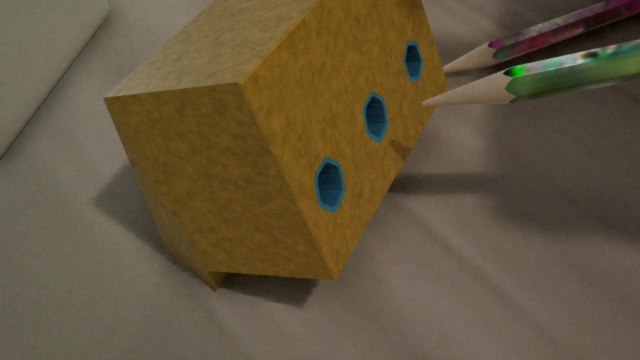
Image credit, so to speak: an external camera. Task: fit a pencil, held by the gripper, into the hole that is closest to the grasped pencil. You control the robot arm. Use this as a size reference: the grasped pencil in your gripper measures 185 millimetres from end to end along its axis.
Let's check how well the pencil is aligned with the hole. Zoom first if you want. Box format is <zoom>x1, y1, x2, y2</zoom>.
<zoom>270, 0, 570, 300</zoom>
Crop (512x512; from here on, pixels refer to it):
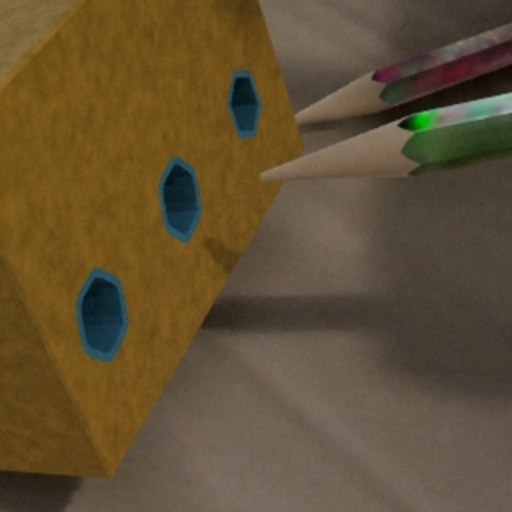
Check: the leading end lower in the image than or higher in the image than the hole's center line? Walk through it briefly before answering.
Leading end at (261, 177), hole at (180, 199)
Gap along the axis ≈ 14.4 mm
Pushed straight in, it lands at (162, 185)
Its miss has a component of 15.6 px toward the top of the picture
Scale that way ≈ 7.45 px/mm
Offset = 15.6 / 7.45 = 2.1 mm
Answer: Higher
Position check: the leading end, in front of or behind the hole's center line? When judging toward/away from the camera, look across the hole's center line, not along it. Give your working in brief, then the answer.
Leading end at (261, 177), hole at (180, 199)
Gap along the axis ≈ 14.4 mm
Pushed straight in, it lands at (162, 185)
Its miss has a component of 16.6 px toward the viewer
Scale that way ≈ 3.69 px/mm
Offset = 16.6 / 3.69 = 4.5 mm
Answer: In front
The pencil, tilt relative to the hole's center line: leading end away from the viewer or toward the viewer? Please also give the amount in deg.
11 degrees toward
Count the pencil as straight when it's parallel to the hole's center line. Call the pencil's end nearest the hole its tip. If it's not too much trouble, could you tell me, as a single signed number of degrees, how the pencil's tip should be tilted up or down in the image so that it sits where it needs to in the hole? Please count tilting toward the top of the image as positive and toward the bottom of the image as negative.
+7°
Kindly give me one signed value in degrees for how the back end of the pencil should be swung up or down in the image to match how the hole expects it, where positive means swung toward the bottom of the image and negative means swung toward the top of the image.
+7°
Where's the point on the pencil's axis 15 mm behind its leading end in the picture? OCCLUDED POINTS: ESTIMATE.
(379, 153)
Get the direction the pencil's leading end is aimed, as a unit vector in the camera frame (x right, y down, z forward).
[-0.91, 0.16, 0.39]
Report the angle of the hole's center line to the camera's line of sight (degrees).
61
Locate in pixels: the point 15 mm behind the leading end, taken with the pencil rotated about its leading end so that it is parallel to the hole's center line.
(375, 168)
